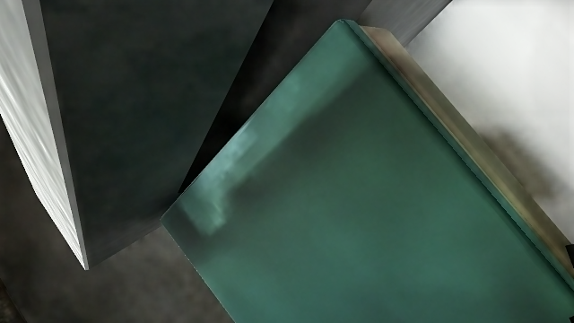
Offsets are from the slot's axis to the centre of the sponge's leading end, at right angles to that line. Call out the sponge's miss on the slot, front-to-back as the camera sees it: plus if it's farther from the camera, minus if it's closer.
+14.6 mm
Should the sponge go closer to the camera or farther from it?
Closer
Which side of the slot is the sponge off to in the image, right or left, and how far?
Left, 8.0 mm
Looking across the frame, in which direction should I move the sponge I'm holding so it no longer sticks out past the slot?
To the right.
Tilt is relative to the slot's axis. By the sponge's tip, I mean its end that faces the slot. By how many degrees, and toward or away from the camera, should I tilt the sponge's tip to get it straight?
1.9 degrees, away from the camera.
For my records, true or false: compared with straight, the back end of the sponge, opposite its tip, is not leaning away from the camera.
False
